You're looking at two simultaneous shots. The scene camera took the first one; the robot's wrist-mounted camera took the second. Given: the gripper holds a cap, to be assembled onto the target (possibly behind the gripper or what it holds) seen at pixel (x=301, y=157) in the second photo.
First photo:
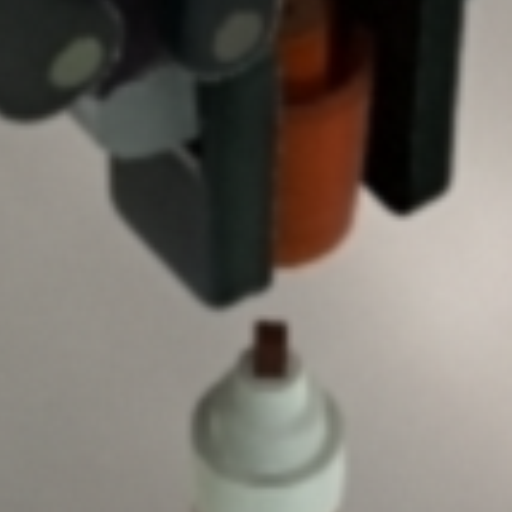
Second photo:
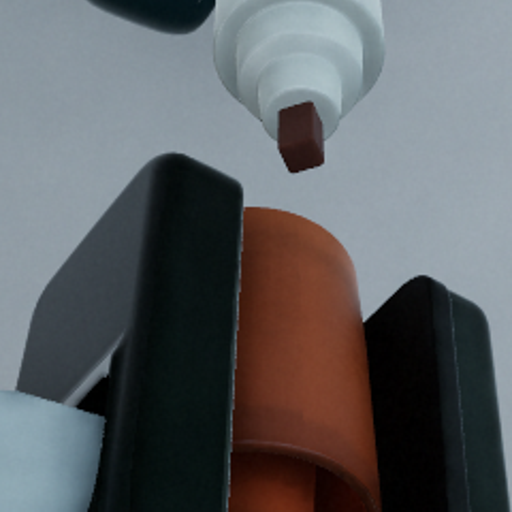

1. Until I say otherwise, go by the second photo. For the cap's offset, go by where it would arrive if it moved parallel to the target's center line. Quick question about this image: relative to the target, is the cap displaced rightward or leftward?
It's displaced leftward.
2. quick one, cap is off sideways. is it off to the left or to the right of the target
to the left
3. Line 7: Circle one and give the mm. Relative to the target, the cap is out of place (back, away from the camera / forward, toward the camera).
Back, away from the camera, 2 mm
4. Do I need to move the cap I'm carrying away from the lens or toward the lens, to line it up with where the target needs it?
I need to move it toward the lens.
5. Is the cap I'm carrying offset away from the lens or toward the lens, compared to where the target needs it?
It's offset away from the lens.
